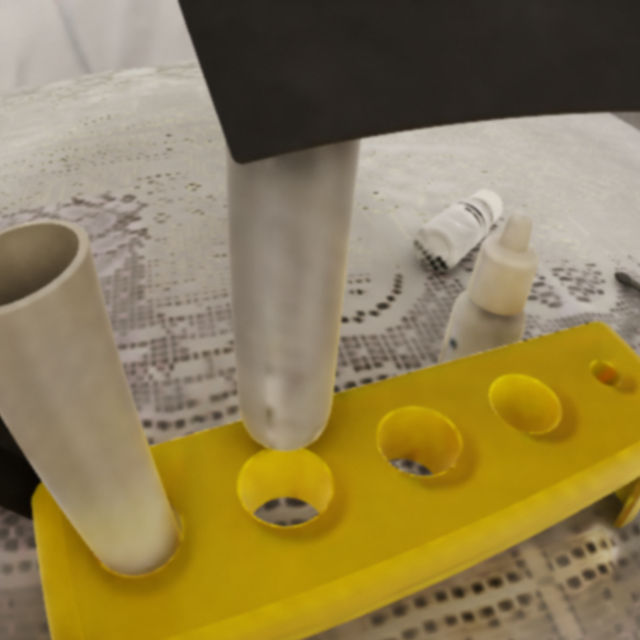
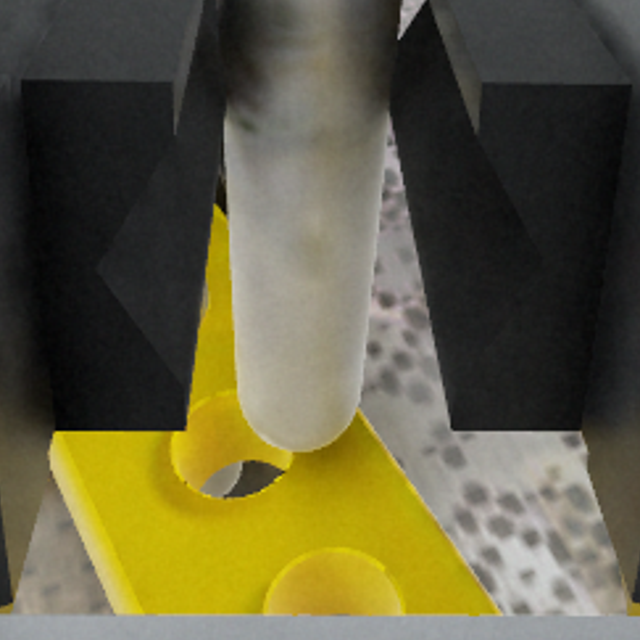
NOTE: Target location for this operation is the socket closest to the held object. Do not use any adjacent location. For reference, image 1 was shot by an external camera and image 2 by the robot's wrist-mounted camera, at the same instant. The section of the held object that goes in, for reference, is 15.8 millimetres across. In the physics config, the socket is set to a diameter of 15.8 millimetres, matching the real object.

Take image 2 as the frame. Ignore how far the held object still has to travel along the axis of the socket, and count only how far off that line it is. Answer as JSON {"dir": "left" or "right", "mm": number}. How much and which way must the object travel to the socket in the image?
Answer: {"dir": "left", "mm": 9}
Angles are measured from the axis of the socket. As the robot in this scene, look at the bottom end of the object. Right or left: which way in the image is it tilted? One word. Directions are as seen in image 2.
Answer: left
